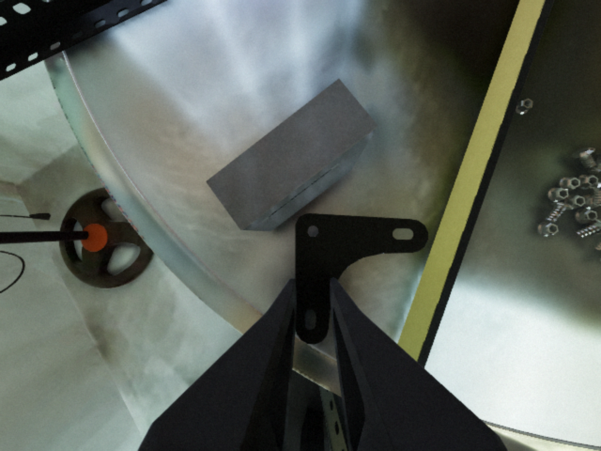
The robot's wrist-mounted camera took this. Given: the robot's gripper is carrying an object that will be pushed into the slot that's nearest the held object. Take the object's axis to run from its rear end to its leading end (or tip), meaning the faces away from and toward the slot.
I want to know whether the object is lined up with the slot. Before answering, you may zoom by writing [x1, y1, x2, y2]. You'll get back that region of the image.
[190, 90, 440, 340]
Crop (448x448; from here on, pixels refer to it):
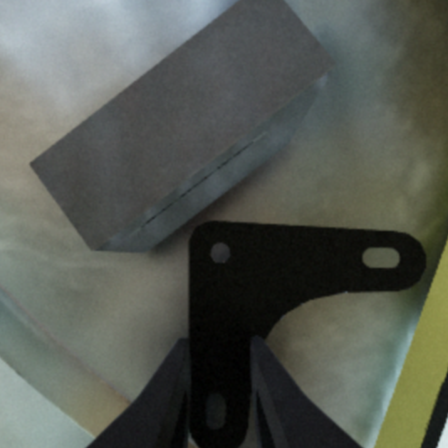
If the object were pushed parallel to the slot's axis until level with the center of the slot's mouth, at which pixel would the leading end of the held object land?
(176, 200)
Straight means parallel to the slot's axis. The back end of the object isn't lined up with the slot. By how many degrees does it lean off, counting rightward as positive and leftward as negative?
+6°
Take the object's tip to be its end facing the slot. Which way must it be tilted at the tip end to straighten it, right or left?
right
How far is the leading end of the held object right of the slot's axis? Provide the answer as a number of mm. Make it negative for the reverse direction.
-9
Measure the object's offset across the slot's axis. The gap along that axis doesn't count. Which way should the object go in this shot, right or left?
It should go right.
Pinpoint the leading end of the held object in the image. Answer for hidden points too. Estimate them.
(196, 227)
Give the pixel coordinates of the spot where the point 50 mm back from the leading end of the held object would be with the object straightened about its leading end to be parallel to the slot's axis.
(291, 354)
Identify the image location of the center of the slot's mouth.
(197, 184)
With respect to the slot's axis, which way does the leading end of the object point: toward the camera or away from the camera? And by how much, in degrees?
Toward, 2 degrees
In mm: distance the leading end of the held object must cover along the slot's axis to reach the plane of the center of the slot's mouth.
11 mm
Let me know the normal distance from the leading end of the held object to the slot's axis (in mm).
9 mm
